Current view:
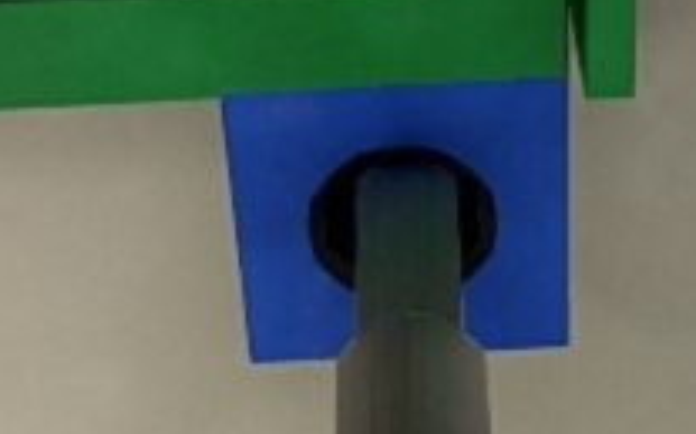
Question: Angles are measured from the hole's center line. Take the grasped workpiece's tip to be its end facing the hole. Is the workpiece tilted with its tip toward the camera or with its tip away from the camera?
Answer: It's tilted 4° with its tip toward the camera.

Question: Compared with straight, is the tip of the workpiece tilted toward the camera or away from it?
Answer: The tip is tilted 4° toward the camera.

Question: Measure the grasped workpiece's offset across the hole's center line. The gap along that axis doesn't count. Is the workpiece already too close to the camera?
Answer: Yes

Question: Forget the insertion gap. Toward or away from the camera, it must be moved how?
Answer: Away from the camera
